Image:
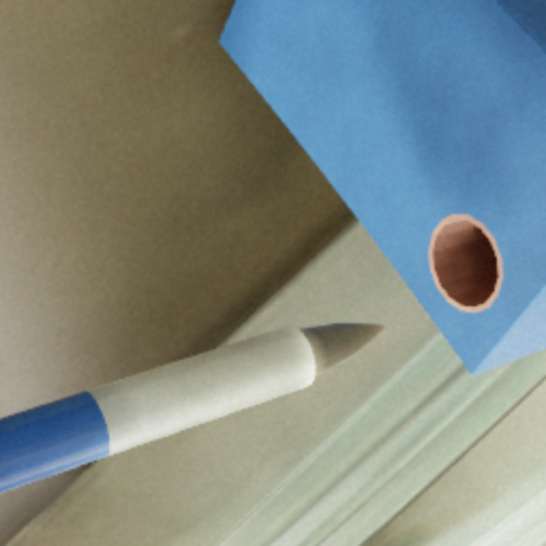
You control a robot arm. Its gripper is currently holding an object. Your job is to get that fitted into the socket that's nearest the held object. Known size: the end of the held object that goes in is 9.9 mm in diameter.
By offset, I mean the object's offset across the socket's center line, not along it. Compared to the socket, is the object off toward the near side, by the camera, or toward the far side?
Toward the far side, 3.2 mm.
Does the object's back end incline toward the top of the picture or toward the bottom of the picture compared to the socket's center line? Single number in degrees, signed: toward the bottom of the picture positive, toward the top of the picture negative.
+1
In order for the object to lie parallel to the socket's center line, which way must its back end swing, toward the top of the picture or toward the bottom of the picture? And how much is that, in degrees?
Up, 1 degree
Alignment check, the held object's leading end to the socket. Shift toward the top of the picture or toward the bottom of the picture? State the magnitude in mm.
Up, 6.5 mm
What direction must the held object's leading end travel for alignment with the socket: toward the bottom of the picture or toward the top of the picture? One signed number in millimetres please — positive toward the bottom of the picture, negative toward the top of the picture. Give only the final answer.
-6.5
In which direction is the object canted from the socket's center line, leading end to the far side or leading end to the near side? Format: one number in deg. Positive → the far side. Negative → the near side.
-8
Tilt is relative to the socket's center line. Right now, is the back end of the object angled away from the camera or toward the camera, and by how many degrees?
Away from the camera, 8 degrees
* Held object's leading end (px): (383, 327)
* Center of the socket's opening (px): (464, 263)
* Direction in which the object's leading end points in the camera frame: [0.90, -0.30, 0.32]
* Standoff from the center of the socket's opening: 19.6 mm
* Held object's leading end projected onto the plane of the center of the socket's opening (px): (462, 303)
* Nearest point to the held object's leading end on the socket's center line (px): (384, 285)
